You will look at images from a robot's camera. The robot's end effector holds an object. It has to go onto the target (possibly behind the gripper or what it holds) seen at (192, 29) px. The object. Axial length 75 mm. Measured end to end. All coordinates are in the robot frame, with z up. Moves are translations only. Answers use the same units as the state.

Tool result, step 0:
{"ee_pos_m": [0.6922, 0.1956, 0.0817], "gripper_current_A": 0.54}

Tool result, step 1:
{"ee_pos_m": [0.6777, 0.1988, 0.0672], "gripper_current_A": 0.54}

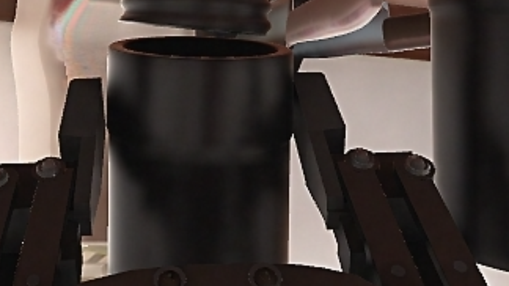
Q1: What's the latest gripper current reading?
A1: 0.54 A
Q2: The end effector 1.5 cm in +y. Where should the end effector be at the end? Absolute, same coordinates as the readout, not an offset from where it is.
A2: [0.6777, 0.2138, 0.0672]
